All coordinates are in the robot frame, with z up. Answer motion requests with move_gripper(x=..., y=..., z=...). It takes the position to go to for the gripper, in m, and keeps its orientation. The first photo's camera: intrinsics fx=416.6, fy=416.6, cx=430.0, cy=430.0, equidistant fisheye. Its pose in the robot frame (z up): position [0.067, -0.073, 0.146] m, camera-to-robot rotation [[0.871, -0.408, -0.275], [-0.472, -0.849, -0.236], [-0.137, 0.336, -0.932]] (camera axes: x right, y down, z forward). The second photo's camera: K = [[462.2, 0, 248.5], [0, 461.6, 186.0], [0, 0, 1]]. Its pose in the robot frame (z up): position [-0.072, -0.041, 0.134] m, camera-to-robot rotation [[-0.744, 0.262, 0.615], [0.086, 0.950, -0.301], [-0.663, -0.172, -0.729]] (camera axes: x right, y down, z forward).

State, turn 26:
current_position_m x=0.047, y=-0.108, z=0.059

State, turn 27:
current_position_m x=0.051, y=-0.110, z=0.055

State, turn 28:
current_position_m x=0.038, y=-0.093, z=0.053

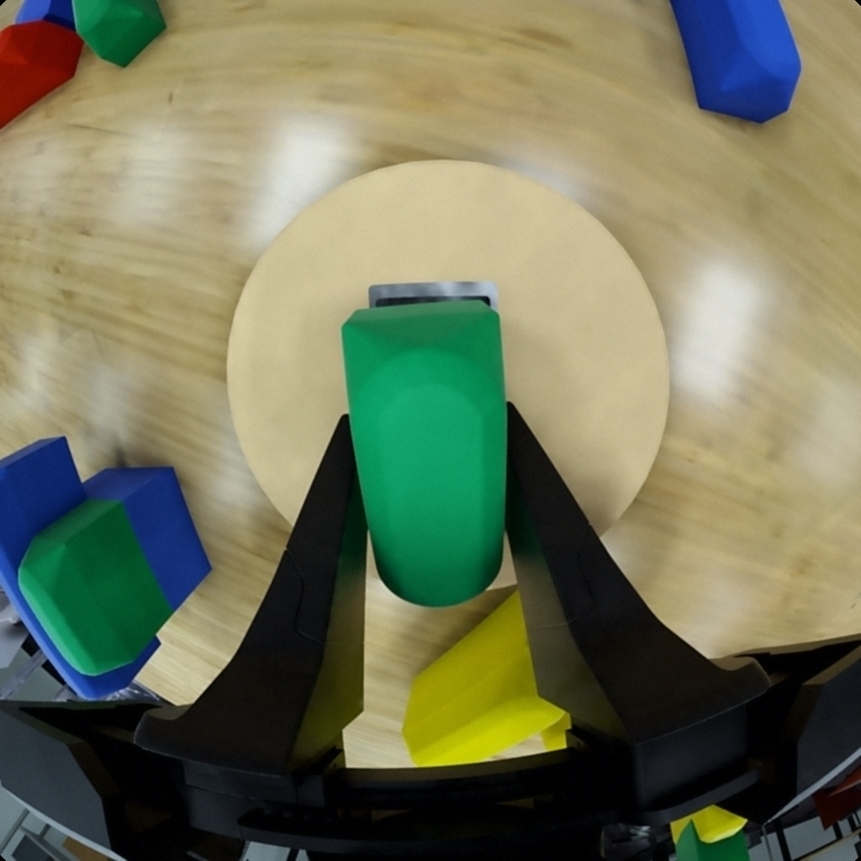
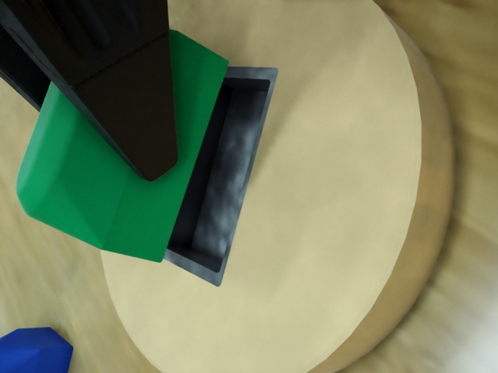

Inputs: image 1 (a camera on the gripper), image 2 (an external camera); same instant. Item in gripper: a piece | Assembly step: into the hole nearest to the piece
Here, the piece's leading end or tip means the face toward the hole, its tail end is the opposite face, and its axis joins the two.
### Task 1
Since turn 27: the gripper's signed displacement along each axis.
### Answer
x=-0.013, y=0.017, z=-0.002
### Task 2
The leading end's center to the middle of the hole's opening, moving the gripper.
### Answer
move_gripper(x=0.038, y=-0.093, z=0.035)
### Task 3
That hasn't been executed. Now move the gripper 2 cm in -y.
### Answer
move_gripper(x=0.038, y=-0.113, z=0.053)
